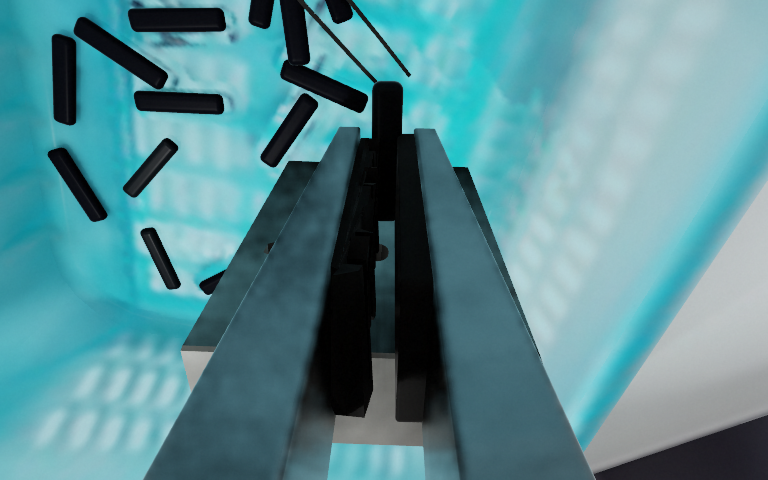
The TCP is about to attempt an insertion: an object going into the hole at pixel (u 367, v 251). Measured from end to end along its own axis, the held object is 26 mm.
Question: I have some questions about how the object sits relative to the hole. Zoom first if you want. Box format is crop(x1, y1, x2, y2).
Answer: crop(150, 10, 490, 350)
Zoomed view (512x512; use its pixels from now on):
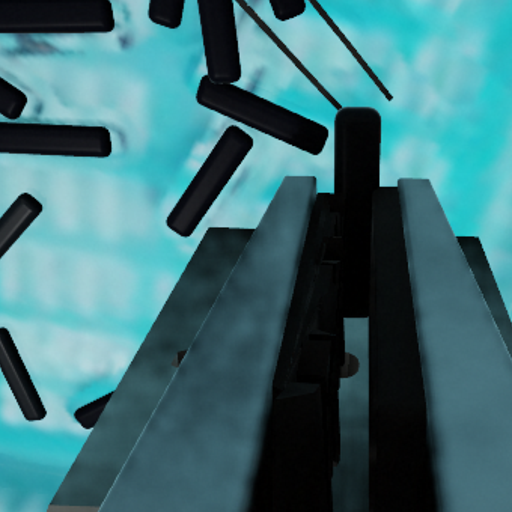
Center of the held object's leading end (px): [354, 315]
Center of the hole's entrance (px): [328, 364]
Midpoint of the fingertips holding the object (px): [355, 257]
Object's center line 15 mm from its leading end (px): [356, 204]
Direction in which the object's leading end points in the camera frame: [-0.02, 0.86, 0.50]
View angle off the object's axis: 62°
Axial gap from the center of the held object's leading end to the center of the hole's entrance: 11.9 mm
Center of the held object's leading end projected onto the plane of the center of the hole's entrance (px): [351, 391]
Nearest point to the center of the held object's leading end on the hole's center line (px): [329, 291]
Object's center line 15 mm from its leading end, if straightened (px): [358, 204]

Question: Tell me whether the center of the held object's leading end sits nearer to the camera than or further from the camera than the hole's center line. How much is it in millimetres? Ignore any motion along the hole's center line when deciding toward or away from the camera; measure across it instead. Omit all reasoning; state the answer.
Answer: 7.1 mm nearer

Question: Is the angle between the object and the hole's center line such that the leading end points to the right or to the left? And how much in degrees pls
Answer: 1° right
